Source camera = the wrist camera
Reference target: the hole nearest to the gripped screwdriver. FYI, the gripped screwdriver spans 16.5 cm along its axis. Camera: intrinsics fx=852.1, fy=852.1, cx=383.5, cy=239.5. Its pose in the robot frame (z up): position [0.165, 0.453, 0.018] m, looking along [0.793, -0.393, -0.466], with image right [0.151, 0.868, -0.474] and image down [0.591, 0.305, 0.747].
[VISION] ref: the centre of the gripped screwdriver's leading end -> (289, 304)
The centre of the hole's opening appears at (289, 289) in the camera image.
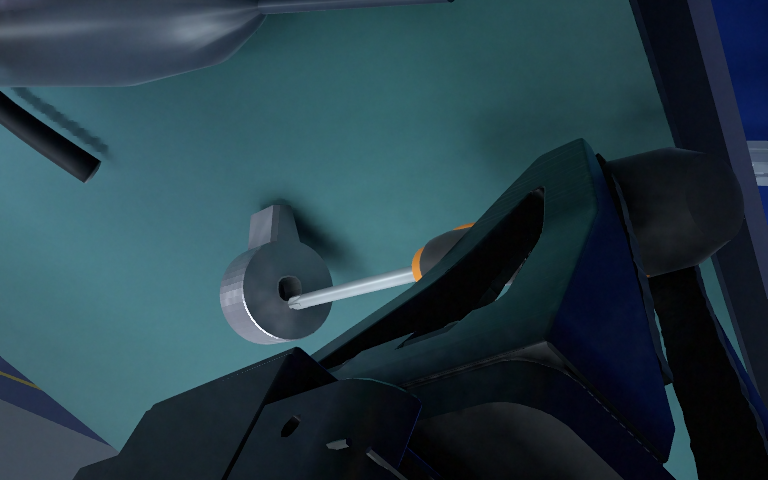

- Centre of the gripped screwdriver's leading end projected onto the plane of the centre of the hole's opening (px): (288, 304)

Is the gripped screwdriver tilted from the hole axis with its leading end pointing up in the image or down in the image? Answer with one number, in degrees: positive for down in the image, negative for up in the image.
0

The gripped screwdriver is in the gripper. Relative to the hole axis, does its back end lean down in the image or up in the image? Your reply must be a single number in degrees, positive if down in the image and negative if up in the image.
0

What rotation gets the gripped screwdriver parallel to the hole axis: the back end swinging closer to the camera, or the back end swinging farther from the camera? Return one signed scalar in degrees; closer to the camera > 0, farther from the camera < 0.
-1

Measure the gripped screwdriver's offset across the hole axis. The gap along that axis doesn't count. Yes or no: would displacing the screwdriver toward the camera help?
No

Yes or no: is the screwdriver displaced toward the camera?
Yes
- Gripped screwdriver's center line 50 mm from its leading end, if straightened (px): (371, 284)
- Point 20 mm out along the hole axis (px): (319, 281)

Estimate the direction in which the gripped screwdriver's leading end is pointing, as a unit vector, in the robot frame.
[0.68, -0.73, -0.01]

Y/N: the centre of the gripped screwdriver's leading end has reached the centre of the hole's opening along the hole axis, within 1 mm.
Yes

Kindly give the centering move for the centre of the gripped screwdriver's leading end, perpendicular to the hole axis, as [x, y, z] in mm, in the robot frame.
[-2.0, -1.9, -4.2]
